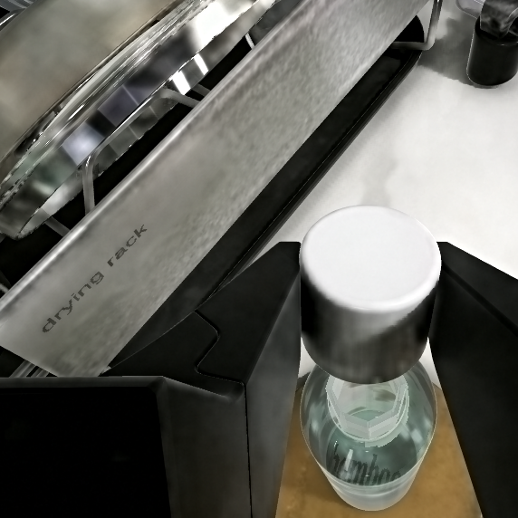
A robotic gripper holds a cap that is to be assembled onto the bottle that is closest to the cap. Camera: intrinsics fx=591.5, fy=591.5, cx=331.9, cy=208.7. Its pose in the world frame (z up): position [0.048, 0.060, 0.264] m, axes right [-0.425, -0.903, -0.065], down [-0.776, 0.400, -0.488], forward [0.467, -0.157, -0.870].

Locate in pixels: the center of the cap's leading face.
(364, 328)
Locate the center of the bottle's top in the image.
(366, 385)
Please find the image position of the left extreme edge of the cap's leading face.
(300, 326)
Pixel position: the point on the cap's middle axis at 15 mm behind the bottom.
(368, 275)
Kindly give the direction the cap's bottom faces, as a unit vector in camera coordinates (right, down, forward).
[-0.01, 0.72, 0.70]
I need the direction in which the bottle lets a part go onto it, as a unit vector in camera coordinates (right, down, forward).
[0.07, 0.49, 0.87]
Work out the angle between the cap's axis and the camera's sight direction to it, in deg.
35
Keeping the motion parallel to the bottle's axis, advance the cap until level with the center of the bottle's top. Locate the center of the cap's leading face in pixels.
(366, 369)
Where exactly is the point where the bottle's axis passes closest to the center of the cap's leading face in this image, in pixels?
(363, 348)
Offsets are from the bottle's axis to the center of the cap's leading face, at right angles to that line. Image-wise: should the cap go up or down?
Down
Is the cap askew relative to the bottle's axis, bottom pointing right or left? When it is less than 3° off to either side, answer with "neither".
Left
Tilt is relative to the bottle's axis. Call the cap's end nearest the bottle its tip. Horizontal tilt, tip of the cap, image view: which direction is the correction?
Right
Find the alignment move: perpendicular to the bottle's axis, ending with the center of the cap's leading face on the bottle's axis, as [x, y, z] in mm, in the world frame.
[-3.2, 1.7, 0.0]
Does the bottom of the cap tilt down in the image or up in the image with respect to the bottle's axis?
Down
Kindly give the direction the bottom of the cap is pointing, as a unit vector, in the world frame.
[-0.23, 0.19, -0.96]
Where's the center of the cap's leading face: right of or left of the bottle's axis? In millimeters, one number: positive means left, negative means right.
-0.2
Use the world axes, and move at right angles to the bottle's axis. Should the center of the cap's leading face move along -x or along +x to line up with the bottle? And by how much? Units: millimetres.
3.2 mm -x
